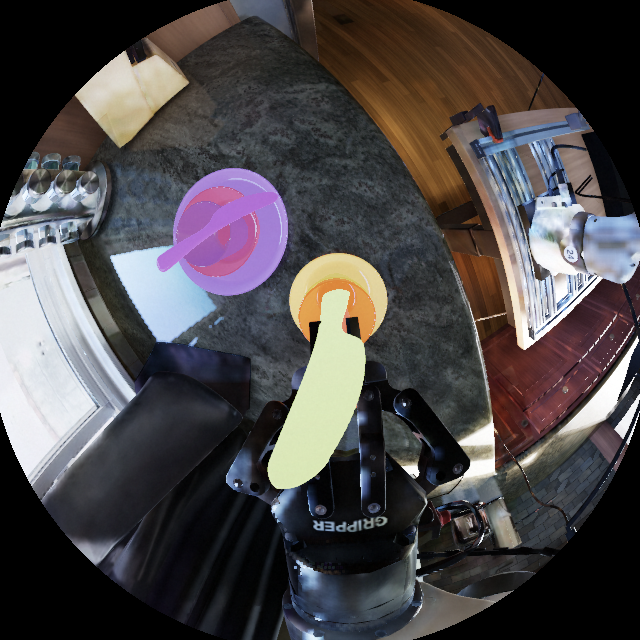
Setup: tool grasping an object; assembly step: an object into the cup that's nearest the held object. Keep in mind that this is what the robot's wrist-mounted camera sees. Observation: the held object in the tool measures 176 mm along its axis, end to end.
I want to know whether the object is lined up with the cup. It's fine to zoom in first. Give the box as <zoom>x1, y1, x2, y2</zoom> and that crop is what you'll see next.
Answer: <zoom>210, 170, 460, 420</zoom>
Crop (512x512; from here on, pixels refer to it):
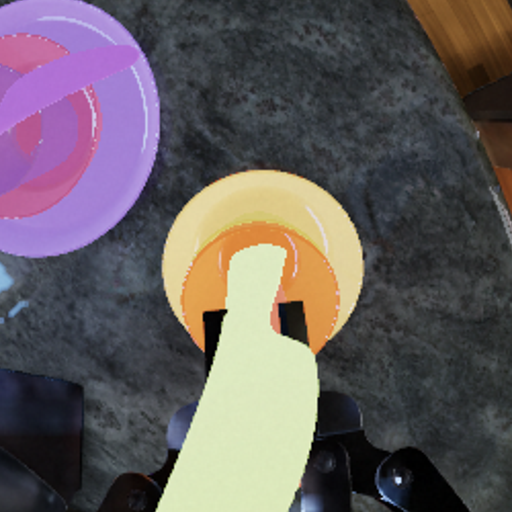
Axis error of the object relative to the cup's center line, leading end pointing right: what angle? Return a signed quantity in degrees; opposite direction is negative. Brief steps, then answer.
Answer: Leading end at (260, 248)
50 mm back along its center line: (254, 282)
If it were straight, that would be at (263, 282)
The difference has a component of 9.2 px left
At about 3.02 px/mm, that's 9.2 / 3.02 = 3.0 mm
Its tail end leans asin(3.0 / 50) = 3° that way, so its leading end points right
Final answer: +3
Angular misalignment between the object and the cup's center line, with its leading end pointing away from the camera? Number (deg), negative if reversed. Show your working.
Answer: If it were straight, the object would be seen about 13° from end-on
It's seen about 13° from end-on
Its tail end leans 13 - 13 = 0°
Final answer: 0
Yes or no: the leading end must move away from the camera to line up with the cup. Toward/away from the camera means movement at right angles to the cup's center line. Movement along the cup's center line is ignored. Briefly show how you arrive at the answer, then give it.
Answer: Leading end at (260, 248), cup at (260, 304)
Gap along the axis ≈ 12.1 mm
Pushed straight in, it lands at (260, 242)
Its miss has a component of 62.5 px towards the camera
Scale that way ≈ 2.06 px/mm
Offset = 62.5 / 2.06 = 30.3 mm
Final answer: yes
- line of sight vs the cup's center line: 20°
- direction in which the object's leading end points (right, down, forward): [0.11, -0.34, 0.93]
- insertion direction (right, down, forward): [0.05, -0.35, 0.94]
